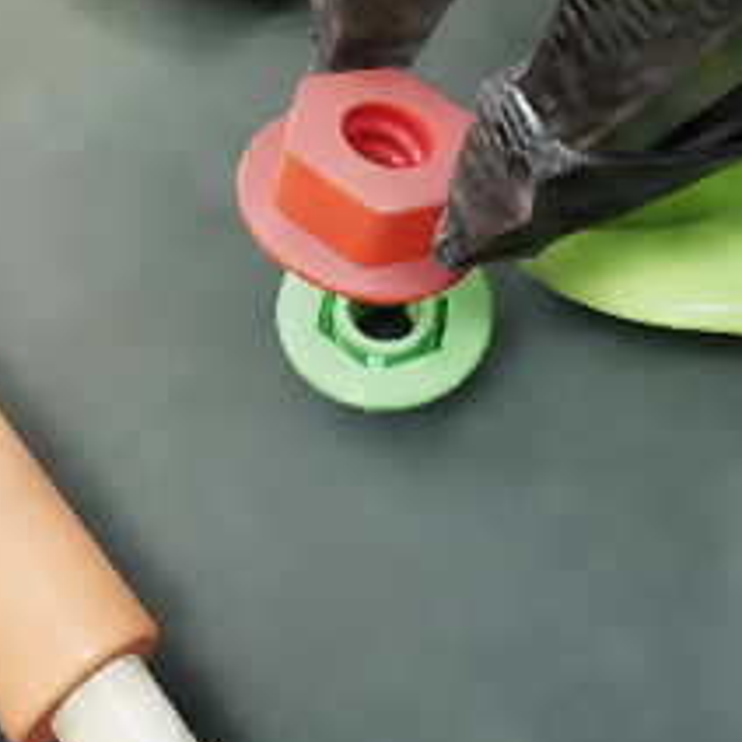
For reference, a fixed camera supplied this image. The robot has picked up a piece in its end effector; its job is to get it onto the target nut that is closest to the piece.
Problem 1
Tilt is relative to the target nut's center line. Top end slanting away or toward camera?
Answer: away
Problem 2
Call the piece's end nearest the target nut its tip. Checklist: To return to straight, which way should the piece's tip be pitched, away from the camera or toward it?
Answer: The tip should be pitched 8.5° away from the camera.
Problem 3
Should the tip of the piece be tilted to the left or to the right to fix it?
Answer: The tip should be tilted to the right.
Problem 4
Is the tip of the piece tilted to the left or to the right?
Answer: The tip is tilted to the left.
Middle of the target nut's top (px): [386, 303]
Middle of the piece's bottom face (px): [365, 202]
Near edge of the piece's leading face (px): [367, 306]
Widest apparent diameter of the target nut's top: 216 px
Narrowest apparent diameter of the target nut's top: 191 px
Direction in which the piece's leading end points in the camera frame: [-0.28, 0.66, 0.70]
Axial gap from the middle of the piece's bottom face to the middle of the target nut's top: 26.3 mm
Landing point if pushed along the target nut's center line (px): [366, 296]
